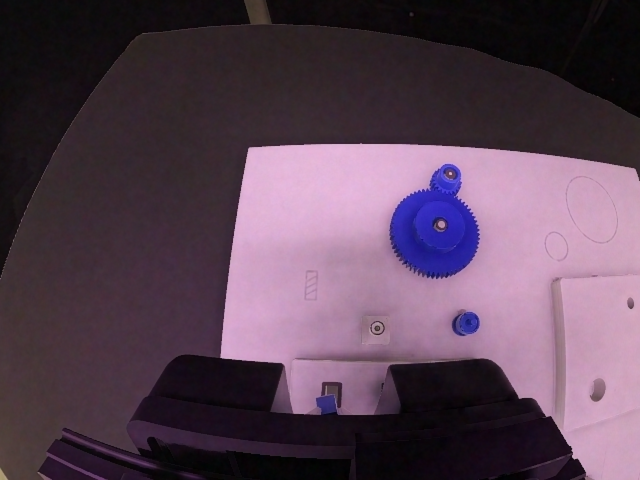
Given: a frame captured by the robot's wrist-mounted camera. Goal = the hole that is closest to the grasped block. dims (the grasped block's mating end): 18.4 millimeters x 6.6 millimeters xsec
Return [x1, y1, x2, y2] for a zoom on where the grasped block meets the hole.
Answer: [280, 370, 380, 470]
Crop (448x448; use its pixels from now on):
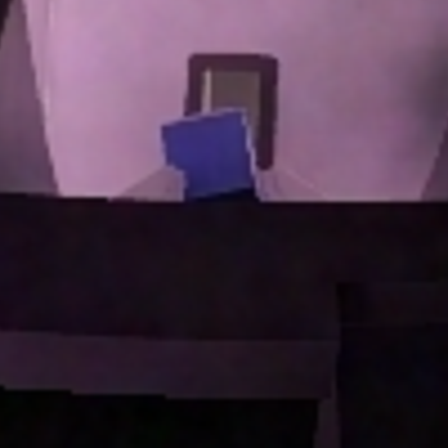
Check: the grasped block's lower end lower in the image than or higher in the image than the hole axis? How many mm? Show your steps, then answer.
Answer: Leading end at (220, 183), hole at (229, 141)
Gap along the axis ≈ 17.9 mm
Pushed straight in, it lands at (230, 159)
Its miss has a component of 18.5 px toward the bottom of the picture
Scale that way ≈ 7.14 px/mm
Offset = 18.5 / 7.14 = 2.6 mm
Answer: 2.6 mm lower
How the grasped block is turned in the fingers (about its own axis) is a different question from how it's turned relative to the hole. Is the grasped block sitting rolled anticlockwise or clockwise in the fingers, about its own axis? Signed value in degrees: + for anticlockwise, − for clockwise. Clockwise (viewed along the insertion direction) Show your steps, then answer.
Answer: Across its leading end, its midline runs from (193, 188) to (246, 177)
Square in the fingers, that would run from (192, 182) to (247, 183)
So it's rolled about 13° anticlockwise
Answer: +13
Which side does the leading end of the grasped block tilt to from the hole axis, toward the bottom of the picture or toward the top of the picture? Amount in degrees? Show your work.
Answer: Leading end at (220, 183)
10 mm back along its center line: (220, 202)
If it were straight, that would be at (213, 198)
The difference has a component of 3.7 px toward the bottom of the picture
At about 8.22 px/mm, that's 3.7 / 8.22 = 0.5 mm
Its tail end leans asin(0.5 / 10) = 3° that way, so its leading end points toward the top of the picture
Answer: 3° up
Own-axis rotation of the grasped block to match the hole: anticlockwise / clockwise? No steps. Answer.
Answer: Clockwise
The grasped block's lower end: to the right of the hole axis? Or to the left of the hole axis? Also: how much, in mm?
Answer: 0.2 mm right
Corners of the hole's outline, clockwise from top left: (204, 69), (260, 72), (254, 211), (197, 208)
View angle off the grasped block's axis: 13°
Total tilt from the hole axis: 6°
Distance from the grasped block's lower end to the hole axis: 2.6 mm
